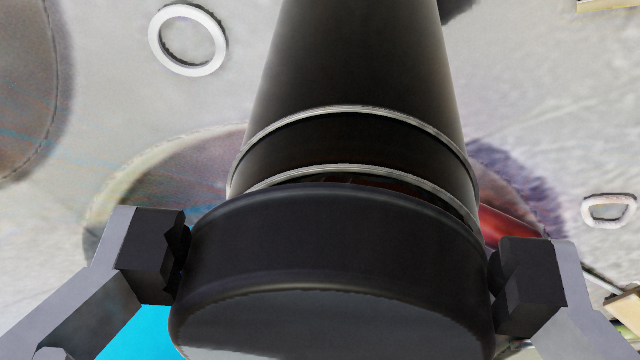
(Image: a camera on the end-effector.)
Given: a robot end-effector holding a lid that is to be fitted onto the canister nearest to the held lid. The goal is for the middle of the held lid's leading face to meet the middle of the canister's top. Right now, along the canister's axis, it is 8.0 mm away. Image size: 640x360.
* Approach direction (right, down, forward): [0.08, -0.70, 0.71]
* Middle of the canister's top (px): (347, 264)
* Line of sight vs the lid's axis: 61.6°
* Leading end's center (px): (333, 273)

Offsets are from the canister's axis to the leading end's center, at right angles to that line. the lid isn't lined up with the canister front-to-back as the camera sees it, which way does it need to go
back, away from the camera

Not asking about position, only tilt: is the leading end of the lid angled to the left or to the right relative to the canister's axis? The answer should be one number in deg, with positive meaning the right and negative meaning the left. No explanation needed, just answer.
-0.7

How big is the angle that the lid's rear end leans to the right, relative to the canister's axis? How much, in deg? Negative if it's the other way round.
0.7
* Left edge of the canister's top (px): (215, 255)
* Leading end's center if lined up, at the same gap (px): (346, 287)

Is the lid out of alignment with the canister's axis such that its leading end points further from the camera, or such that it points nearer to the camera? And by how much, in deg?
Nearer, 6.8°
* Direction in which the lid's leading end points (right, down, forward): [0.07, -0.78, 0.63]
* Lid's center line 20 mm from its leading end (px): (329, 343)
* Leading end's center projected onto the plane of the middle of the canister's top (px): (335, 251)
